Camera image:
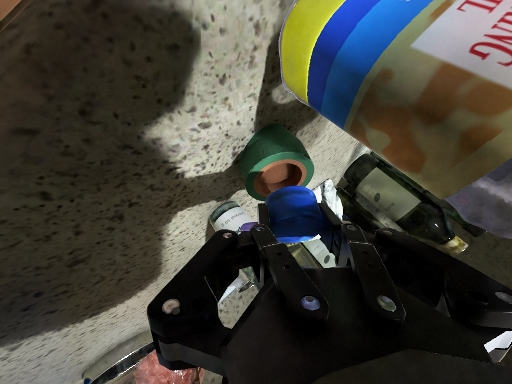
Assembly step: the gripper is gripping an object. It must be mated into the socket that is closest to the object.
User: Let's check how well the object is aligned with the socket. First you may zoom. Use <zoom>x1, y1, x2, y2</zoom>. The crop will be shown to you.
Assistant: <zoom>210, 130, 340, 260</zoom>
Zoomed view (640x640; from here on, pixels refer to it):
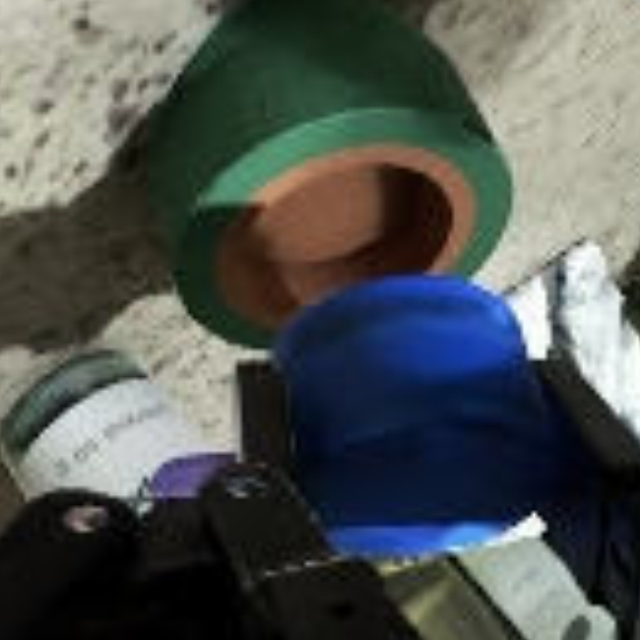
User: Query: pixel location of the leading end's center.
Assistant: [392, 352]
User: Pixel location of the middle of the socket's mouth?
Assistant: [345, 247]
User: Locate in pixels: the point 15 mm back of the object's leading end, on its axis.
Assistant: [407, 431]
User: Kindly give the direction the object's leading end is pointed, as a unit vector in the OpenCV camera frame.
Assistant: [-0.06, -0.78, 0.62]
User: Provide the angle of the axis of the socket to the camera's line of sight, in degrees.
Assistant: 51
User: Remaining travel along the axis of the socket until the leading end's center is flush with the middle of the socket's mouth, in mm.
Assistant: 33.2 mm
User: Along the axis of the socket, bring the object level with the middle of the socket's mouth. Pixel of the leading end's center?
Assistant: [337, 210]
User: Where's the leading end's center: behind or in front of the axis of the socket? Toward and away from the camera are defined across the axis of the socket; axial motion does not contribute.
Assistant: in front
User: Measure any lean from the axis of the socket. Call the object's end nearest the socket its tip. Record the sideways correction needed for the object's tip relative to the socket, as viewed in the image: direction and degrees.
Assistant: Left, 8°
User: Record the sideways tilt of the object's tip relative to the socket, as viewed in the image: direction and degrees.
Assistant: Right, 8°
